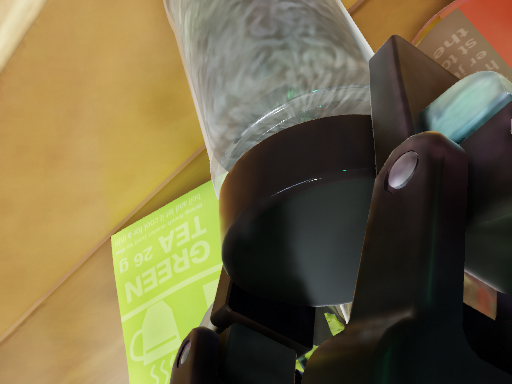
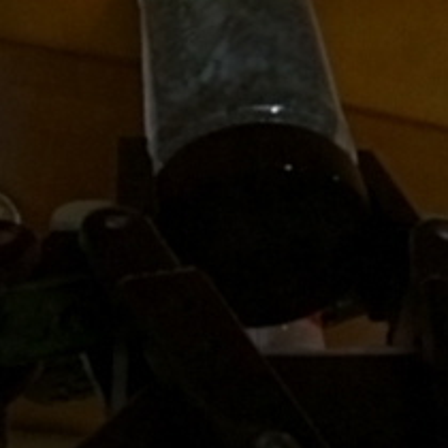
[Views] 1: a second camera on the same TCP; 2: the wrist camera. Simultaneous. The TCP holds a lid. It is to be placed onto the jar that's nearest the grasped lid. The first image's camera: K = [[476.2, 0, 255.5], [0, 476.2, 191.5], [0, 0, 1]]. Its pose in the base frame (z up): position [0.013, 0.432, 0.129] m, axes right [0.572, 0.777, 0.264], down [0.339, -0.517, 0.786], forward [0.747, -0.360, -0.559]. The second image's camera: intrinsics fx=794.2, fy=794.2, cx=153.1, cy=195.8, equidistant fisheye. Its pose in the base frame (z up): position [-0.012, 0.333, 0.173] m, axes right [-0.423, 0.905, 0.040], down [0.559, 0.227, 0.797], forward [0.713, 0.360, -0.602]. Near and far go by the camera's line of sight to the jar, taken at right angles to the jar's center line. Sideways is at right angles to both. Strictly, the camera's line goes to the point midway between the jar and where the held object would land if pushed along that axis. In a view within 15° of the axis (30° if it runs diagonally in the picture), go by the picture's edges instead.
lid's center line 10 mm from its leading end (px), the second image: (260, 246)
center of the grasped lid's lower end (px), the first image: (330, 198)
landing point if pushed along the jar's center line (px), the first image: (319, 173)
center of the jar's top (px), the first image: (320, 172)
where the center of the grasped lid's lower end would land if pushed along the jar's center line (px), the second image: (251, 184)
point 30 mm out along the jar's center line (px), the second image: (270, 313)
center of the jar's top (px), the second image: (253, 184)
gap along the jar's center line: 7 mm
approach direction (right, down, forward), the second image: [-0.04, -0.80, 0.60]
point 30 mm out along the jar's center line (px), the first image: (379, 304)
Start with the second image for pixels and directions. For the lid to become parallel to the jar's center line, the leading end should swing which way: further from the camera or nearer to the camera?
nearer
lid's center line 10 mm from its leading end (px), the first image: (339, 240)
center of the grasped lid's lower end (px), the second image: (255, 210)
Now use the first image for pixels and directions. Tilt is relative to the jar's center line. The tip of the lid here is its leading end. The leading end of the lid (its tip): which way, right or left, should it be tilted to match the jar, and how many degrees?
Left, 8°
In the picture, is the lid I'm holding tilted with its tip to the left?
No
